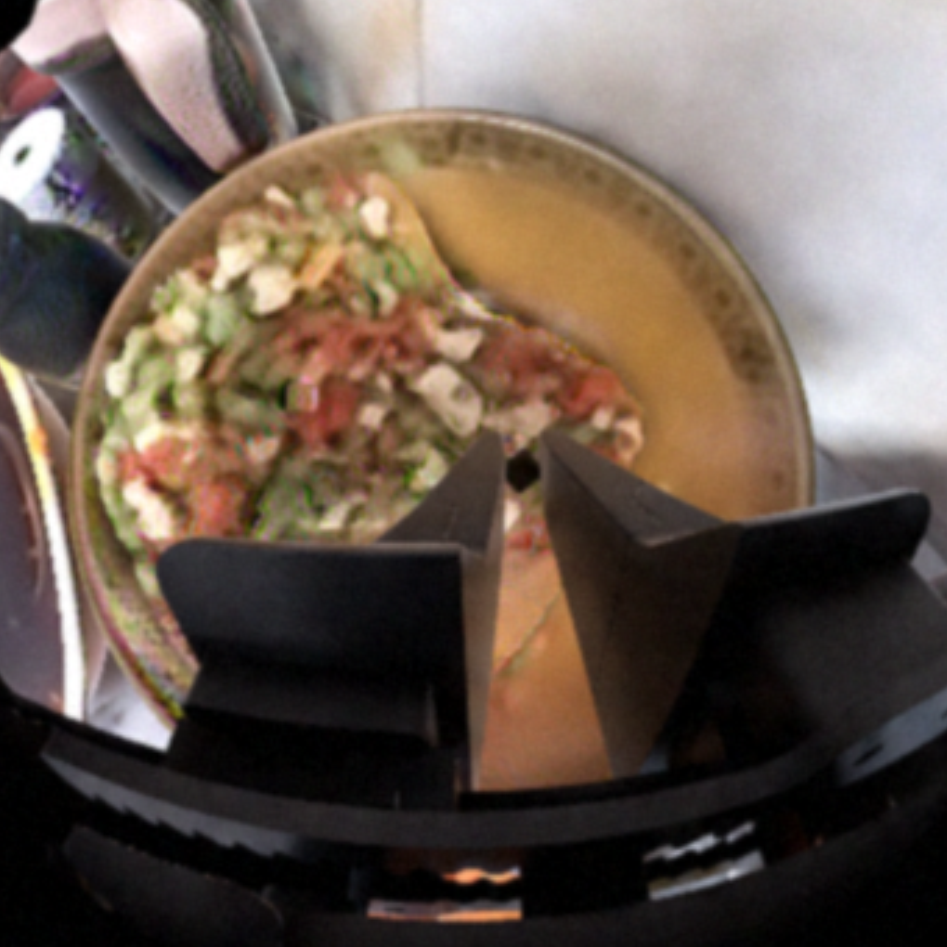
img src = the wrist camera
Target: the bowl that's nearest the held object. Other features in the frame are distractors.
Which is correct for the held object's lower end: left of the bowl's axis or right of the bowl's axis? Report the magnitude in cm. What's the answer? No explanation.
right, 2.00 cm
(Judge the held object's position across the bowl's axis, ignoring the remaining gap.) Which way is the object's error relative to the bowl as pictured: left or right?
Right
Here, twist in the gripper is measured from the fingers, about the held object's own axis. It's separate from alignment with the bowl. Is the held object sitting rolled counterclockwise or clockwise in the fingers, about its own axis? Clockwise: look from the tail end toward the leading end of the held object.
counterclockwise
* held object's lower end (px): (518, 473)
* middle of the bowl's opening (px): (431, 473)
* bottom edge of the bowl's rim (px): (434, 832)
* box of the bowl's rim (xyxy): [79, 118, 796, 828]
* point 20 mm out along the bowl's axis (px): (429, 473)
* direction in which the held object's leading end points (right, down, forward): [-0.02, 0.29, 0.96]
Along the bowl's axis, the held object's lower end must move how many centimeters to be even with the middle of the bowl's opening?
Unclear when looking along the axis: roughly 0.00 to 1.00 cm. A look from the side would help.
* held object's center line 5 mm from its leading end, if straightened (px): (522, 473)
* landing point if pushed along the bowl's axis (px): (518, 473)
